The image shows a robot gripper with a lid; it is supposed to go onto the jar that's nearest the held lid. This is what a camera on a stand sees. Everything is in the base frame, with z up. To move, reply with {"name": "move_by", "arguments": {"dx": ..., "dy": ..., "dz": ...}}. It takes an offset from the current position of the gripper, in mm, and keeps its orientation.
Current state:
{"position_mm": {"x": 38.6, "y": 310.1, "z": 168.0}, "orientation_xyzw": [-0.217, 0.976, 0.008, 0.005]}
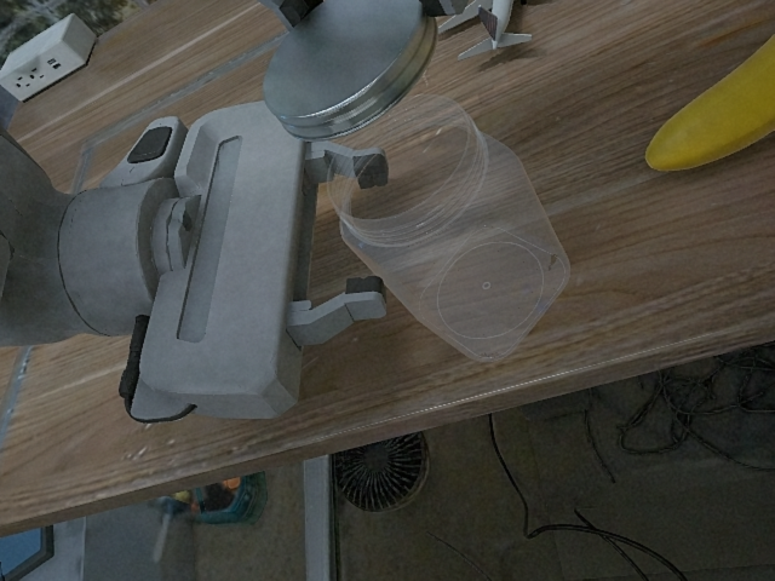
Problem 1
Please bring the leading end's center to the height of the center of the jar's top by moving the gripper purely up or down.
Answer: {"name": "move_by", "arguments": {"dx": 0.0, "dy": 0.0, "dz": -34.1}}
